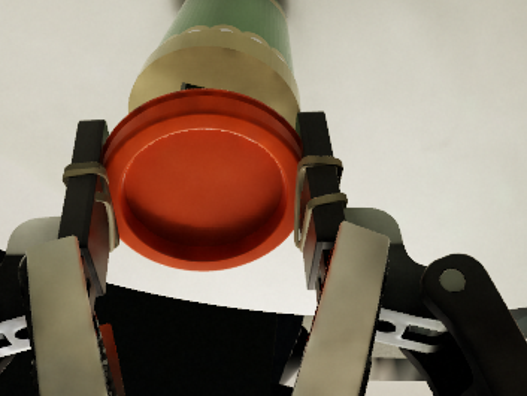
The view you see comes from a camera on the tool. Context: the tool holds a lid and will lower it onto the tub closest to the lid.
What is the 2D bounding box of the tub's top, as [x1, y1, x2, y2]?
[128, 46, 300, 185]

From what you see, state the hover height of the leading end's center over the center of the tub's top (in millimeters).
20

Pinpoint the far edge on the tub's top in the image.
x=200, y=183

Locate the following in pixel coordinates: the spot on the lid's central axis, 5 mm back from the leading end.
x=203, y=193

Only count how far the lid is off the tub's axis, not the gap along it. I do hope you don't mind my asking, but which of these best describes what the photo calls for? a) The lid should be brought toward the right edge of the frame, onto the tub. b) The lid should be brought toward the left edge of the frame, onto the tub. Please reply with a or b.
b

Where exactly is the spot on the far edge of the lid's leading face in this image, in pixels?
x=188, y=256

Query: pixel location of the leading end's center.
x=203, y=181

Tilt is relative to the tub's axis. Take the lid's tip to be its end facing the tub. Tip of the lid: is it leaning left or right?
Left.

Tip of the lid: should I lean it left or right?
Right.

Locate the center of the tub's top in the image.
x=213, y=121

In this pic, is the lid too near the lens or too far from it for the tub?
Too far

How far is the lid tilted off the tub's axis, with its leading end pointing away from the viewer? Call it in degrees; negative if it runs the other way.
+7.4

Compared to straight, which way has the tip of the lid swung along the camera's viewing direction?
Away from the camera

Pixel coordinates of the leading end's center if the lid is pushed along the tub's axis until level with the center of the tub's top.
x=214, y=130
